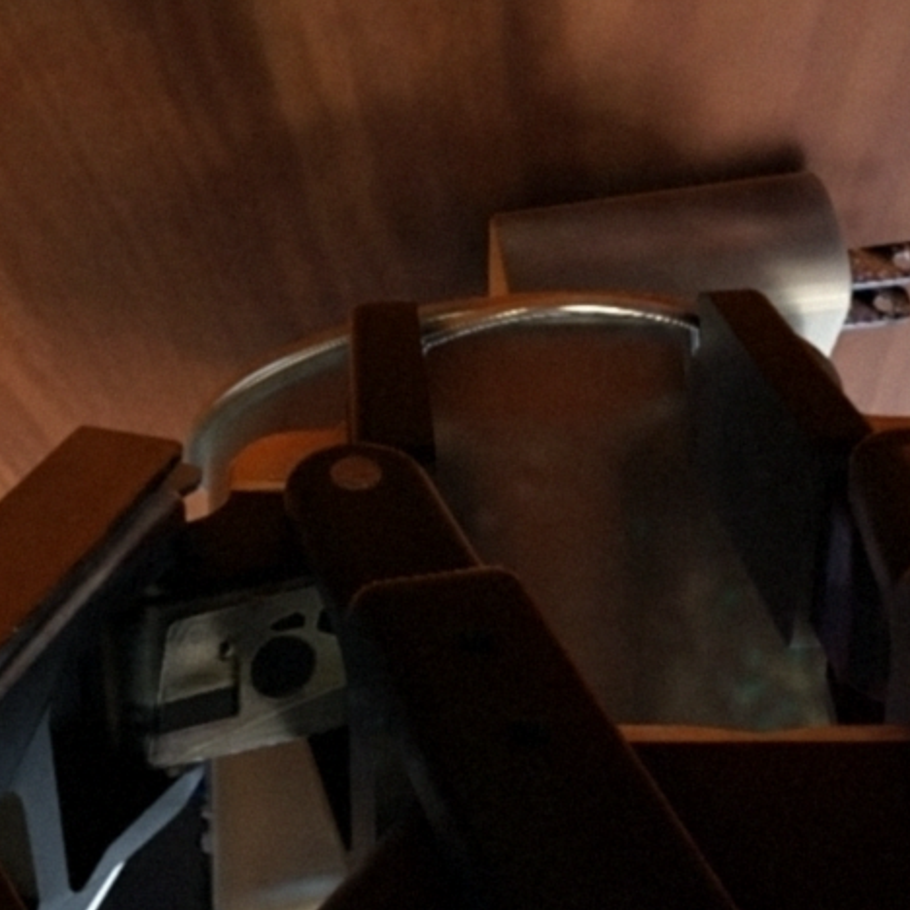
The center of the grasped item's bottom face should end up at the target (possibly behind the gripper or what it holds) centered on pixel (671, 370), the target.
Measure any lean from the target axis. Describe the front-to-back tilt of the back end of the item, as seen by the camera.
Leaning away from the camera
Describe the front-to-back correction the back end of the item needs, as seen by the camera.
Leaning toward the camera
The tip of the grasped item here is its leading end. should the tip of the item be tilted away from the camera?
yes
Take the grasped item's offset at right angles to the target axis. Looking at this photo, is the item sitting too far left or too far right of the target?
It's sitting too far left.
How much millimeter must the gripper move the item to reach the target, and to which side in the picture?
26 mm to the right
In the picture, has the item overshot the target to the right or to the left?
It has overshot to the left.
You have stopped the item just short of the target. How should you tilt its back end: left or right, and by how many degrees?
Right, 4°
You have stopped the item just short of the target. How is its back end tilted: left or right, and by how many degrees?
Left, 4°
